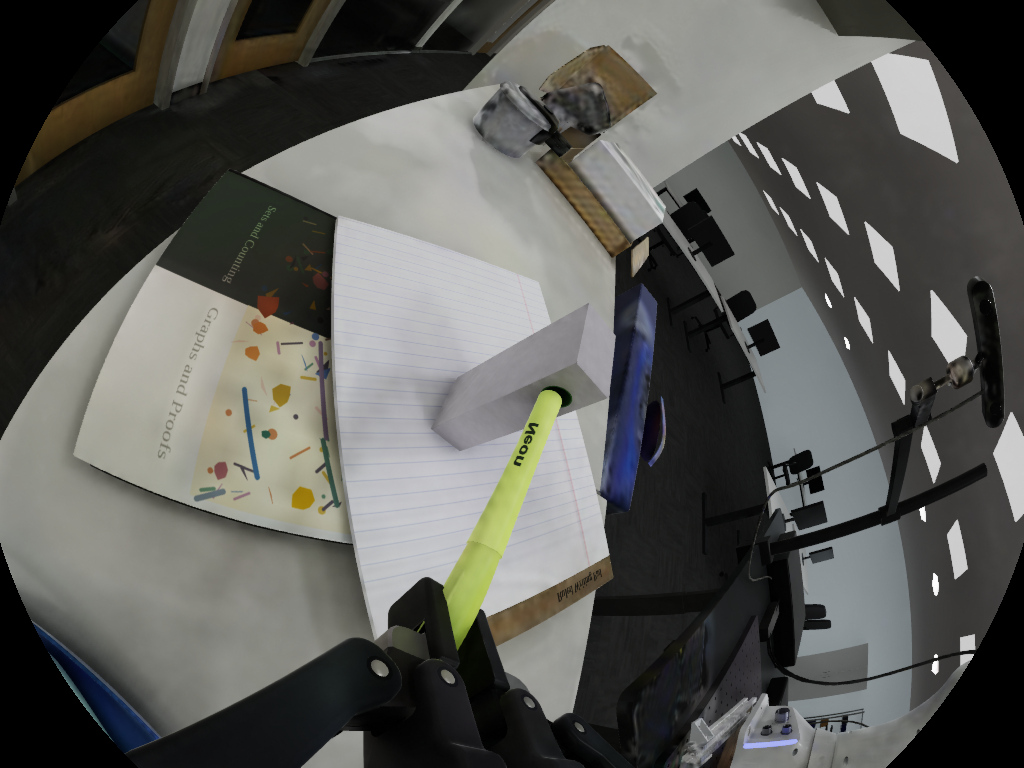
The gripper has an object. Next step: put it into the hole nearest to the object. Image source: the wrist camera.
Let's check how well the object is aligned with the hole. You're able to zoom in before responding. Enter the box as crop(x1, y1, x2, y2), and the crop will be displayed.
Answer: crop(490, 360, 610, 480)
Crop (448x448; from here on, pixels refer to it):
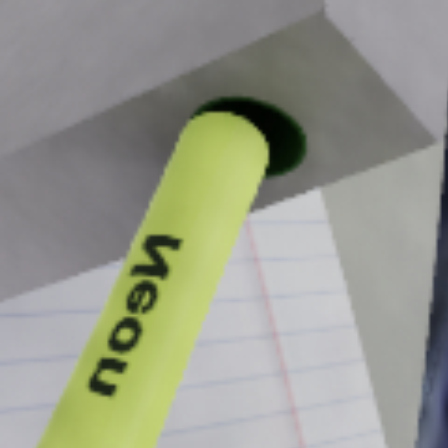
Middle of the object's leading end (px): (230, 136)
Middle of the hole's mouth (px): (247, 138)
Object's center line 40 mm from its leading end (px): (112, 400)
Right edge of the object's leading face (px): (270, 150)
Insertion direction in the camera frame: [0.27, -0.70, 0.66]
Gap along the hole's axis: 2.1 mm
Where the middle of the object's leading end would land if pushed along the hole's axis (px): (233, 123)

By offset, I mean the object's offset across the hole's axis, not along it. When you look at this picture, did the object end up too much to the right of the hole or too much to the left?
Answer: left

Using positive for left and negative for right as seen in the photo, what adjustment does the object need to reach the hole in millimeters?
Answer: -2.1 mm

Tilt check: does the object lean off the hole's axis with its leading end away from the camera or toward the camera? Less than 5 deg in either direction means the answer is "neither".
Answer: neither

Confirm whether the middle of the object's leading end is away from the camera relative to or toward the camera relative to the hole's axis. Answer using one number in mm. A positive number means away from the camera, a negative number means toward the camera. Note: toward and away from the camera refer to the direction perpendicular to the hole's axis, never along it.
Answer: -2.0

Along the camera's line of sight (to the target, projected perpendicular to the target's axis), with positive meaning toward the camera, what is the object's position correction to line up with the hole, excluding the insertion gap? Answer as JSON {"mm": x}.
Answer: {"mm": -2.0}

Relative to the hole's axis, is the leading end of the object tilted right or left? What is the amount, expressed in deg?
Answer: Right, 6 deg

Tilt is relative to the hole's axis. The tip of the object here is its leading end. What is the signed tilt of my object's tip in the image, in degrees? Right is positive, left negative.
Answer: 6°
